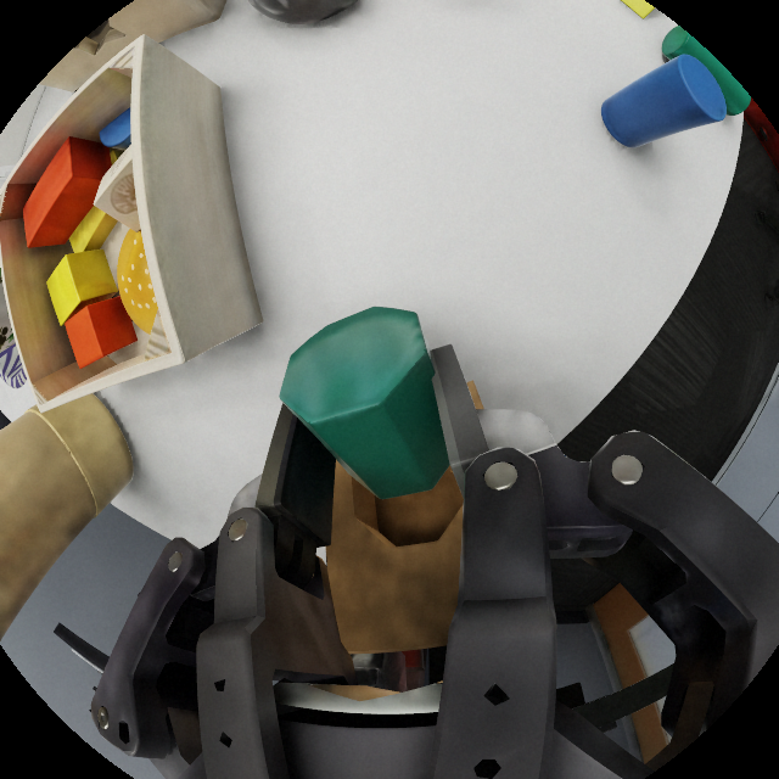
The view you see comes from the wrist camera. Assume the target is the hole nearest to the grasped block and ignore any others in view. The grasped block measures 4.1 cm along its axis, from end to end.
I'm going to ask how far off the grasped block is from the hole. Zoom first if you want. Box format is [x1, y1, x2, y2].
[220, 240, 580, 600]
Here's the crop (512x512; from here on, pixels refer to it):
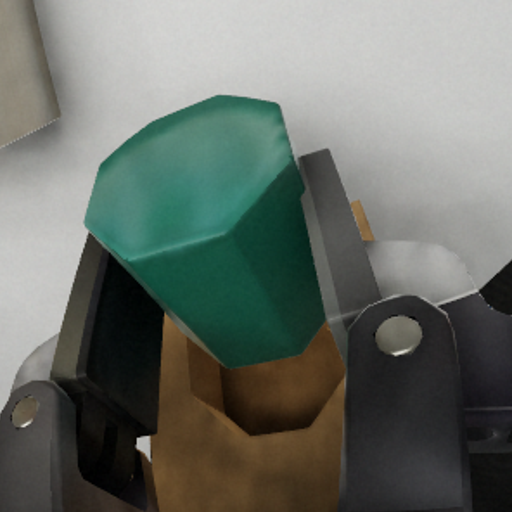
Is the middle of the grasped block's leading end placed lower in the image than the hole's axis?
No
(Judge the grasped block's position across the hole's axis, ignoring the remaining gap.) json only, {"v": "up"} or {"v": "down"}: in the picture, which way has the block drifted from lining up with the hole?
{"v": "up"}
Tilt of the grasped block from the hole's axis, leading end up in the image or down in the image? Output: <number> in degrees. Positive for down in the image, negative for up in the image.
7
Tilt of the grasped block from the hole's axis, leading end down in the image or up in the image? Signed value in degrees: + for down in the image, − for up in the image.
7
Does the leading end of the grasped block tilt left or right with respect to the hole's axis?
Right
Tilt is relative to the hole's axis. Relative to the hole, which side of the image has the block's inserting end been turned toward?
Right
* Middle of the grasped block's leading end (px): [254, 292]
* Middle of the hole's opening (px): [259, 355]
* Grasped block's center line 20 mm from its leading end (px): [221, 238]
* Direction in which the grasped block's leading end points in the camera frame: [0.35, 0.66, 0.66]
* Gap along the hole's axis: 12 mm
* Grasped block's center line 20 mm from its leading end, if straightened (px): [225, 247]
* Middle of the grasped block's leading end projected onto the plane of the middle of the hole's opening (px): [268, 312]
